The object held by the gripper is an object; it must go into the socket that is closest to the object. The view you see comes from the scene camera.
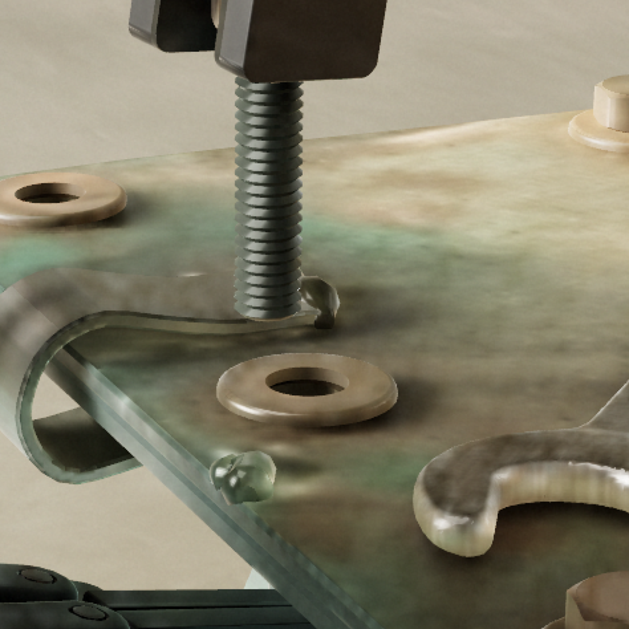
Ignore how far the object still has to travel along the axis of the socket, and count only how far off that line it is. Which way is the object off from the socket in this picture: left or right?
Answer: left
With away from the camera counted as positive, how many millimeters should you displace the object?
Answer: -8 mm
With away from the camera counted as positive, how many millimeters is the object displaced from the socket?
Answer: 8 mm
